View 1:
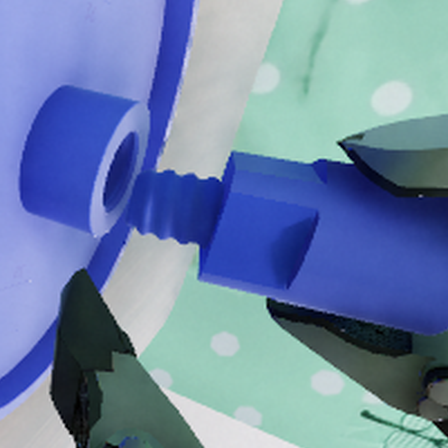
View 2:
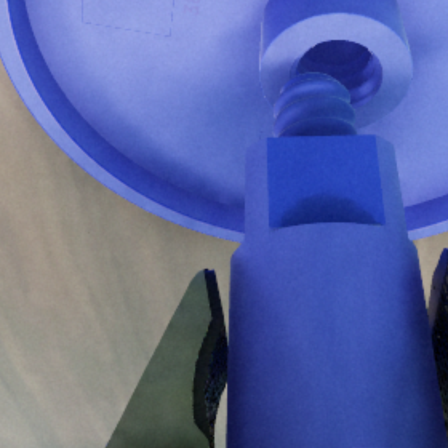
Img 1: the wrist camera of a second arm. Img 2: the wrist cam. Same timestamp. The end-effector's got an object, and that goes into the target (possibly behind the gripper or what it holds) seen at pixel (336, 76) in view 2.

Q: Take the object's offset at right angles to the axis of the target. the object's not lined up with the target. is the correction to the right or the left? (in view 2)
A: to the right
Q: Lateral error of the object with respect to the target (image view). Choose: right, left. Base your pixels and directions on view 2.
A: Left
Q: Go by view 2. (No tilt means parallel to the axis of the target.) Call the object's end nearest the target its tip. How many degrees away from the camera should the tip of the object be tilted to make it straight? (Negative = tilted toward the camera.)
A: 14°
